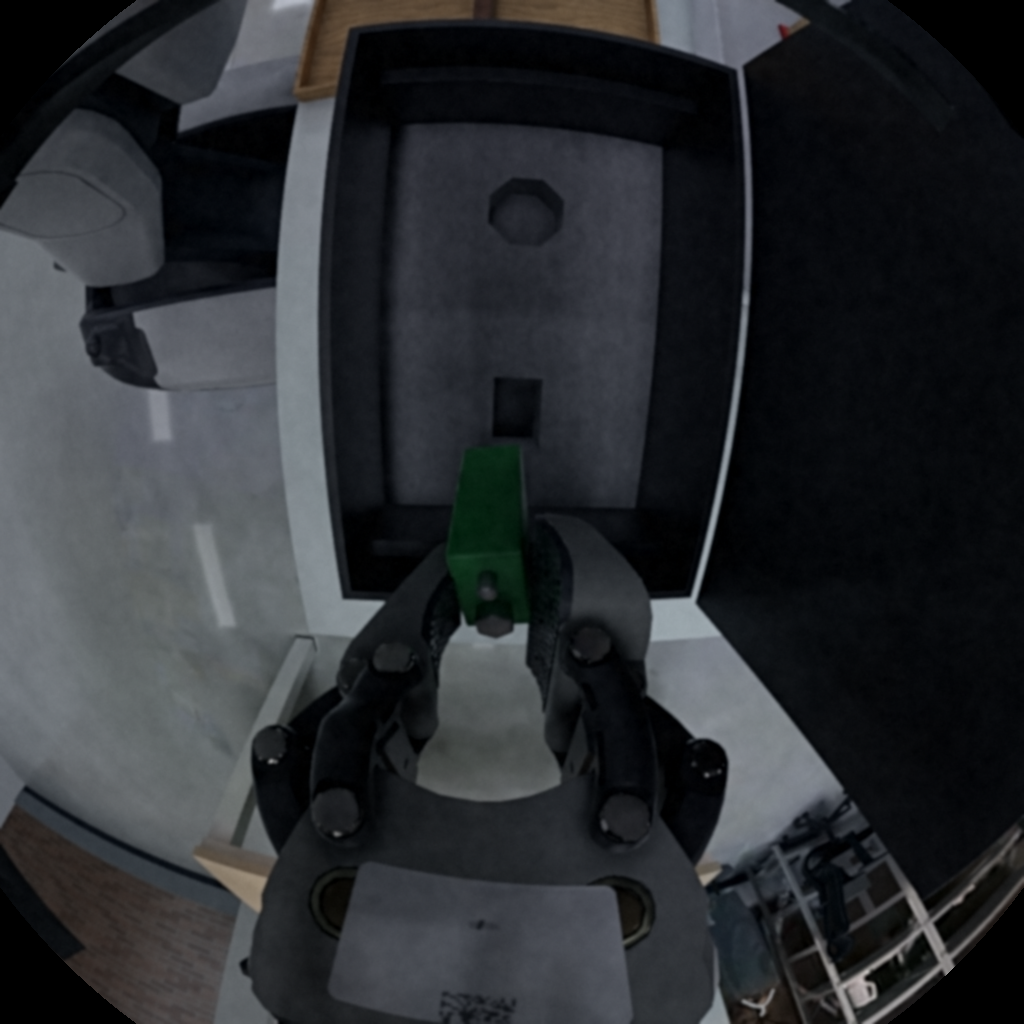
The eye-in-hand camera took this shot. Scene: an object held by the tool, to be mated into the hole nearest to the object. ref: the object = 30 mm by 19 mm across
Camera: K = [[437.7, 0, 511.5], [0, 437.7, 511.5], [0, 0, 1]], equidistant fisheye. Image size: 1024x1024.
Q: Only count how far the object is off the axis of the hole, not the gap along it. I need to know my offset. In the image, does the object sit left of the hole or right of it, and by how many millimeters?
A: Left of it, 10.3 mm
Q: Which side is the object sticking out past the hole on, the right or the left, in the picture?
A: left
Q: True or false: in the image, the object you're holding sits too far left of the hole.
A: True
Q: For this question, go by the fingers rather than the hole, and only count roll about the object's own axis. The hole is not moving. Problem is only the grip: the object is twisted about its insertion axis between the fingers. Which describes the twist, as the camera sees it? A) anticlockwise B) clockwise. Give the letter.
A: A
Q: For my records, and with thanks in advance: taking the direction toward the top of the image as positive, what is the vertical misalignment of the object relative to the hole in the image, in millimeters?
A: -15.8 mm
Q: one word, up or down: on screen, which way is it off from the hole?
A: down
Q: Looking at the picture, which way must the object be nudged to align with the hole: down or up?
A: Up
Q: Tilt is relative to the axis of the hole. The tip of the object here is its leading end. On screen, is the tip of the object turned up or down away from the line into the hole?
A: up
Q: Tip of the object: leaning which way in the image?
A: Right
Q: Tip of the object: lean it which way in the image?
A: Left
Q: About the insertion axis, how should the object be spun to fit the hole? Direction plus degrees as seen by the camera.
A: CW 9°
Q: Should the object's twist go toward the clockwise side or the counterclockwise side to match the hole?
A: clockwise
